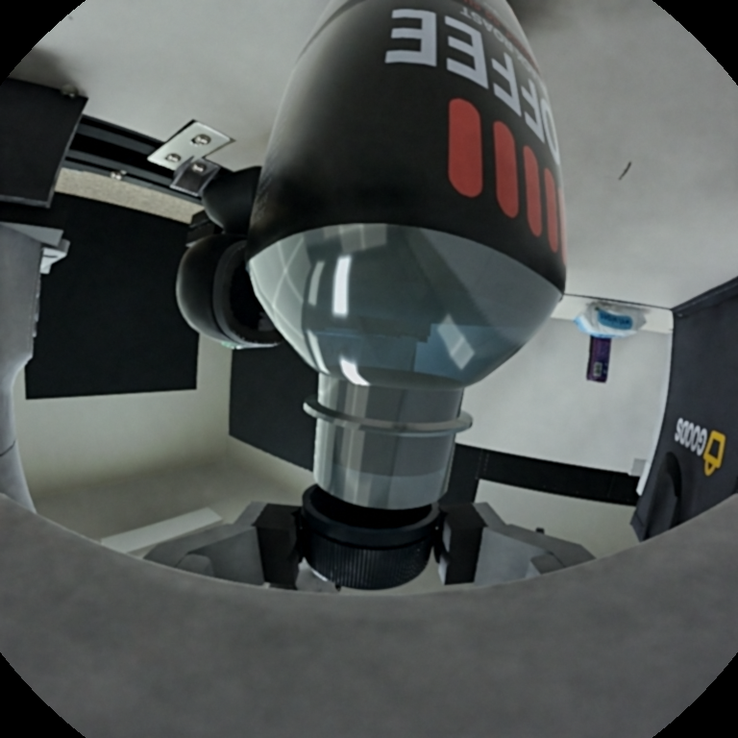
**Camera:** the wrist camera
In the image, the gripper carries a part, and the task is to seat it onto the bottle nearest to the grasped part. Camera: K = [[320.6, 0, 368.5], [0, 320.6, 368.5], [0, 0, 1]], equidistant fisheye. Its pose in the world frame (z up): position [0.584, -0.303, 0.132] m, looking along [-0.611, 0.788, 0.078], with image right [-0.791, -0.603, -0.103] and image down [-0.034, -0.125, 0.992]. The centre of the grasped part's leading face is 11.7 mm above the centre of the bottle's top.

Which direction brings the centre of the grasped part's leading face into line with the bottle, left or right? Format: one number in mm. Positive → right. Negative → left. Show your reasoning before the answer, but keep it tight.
Leading end at (371, 499), bottle at (380, 476)
Gap along the axis ≈ 11.7 mm
Pushed straight on, it lands at (375, 462)
Its miss has a component of 7.0 px left
Scale that way ≈ 3.88 px/mm
Offset = 7.0 / 3.88 = 1.8 mm
So: 1.8
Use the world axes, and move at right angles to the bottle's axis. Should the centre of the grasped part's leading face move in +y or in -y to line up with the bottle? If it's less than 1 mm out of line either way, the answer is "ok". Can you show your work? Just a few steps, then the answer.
Move right ≈ 1.8 mm, along [-0.75, -0.66, 0.00]
Move away from the camera ≈ -9.5 mm, along [-0.66, 0.75, 0.00]
y: 1.8 × -0.66 + -9.5 × 0.75 = -8.3 mm
So: -y
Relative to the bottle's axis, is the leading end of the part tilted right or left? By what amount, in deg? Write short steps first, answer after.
Leading end at (371, 499)
10 mm back along its center line: (368, 529)
If it were straight, that would be at (367, 528)
The difference has a component of 0.9 px right
At about 3.41 px/mm, that's 0.9 / 3.41 = 0.3 mm
Its tail end leans asin(0.3 / 10) = 2° that way, so its leading end points left
So: Left, 2°
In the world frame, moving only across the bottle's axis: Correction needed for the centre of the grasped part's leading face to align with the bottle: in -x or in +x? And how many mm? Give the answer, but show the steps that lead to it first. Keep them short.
Move right ≈ 1.8 mm, along [-0.75, -0.66, 0.00]
Move away from the camera ≈ -9.5 mm, along [-0.66, 0.75, 0.00]
x: 1.8 × -0.75 + -9.5 × -0.66 = 4.9 mm
So: +x, 4.9 mm
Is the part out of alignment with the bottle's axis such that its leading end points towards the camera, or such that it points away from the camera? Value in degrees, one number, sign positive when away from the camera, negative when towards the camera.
4
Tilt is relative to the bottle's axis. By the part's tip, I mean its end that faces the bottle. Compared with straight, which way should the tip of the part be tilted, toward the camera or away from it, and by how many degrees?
Toward the camera, 4°
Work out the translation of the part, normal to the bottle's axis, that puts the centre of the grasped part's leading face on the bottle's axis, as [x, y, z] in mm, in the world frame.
[4.9, -8.3, 0.0]
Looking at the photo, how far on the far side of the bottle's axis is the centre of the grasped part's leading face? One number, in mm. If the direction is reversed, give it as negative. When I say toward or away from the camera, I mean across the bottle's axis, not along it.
9.5
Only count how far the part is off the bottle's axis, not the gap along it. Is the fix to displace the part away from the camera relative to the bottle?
No
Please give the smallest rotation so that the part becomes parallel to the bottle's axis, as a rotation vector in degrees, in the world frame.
[-4, -1, 0]
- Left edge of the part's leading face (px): (303, 491)
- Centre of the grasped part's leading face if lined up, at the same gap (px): (375, 516)
